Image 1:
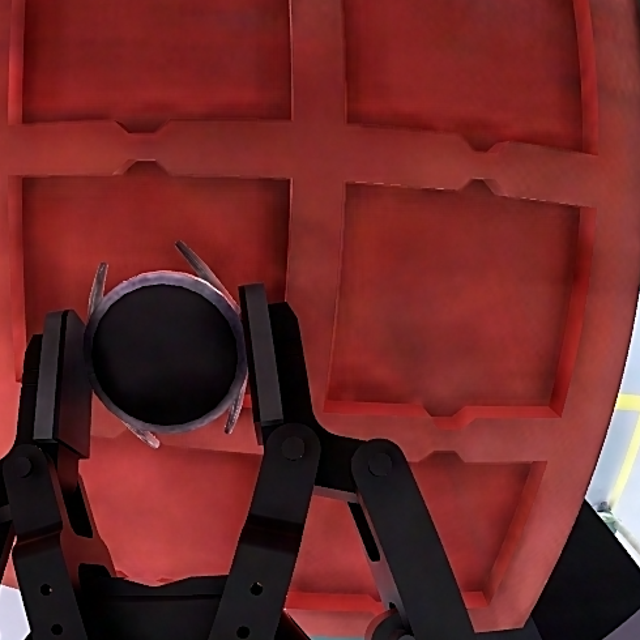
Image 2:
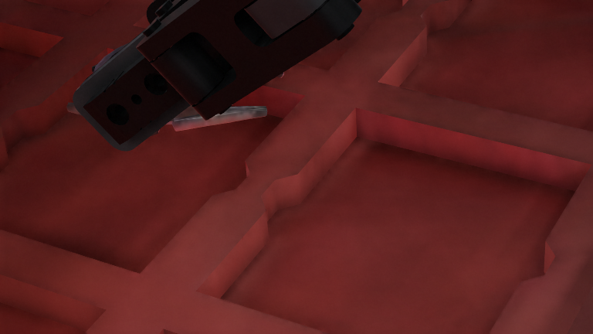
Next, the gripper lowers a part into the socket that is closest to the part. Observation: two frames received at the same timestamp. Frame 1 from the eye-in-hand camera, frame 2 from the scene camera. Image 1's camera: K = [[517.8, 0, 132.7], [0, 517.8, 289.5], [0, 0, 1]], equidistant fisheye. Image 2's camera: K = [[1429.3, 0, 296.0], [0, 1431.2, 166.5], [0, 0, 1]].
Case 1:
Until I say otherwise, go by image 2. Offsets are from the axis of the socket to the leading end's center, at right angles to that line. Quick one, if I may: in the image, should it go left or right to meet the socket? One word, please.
left
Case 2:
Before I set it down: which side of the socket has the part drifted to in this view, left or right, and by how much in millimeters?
Right, 18.1 millimeters
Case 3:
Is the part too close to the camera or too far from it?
Too far
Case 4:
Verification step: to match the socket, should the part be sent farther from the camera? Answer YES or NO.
NO
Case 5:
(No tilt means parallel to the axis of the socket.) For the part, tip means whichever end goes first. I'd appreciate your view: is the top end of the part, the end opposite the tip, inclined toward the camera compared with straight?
No
